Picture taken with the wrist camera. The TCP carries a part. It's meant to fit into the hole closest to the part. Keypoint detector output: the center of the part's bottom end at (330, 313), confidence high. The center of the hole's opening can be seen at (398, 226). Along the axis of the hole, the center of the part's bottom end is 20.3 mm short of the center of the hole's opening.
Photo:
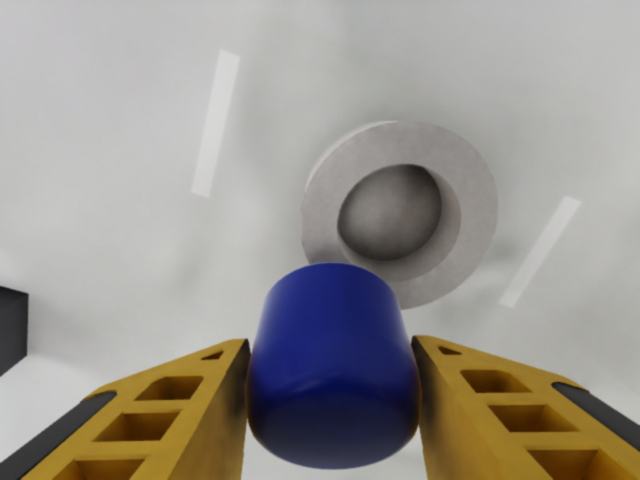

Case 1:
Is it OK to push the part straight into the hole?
No. Swing the part's rear end 4° to the right and 11° nearer to the camera, pivoting on its leading end. Shift the part 31 mm to the right and 14 mm nearer to the camera. Then slide it straight in.
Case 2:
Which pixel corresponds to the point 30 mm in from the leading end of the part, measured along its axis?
(332, 401)
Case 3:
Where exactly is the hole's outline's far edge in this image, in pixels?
(412, 279)
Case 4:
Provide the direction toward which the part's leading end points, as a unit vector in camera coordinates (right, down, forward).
[0.01, -0.53, 0.85]
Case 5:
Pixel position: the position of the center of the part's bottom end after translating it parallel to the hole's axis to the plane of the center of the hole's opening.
(328, 283)
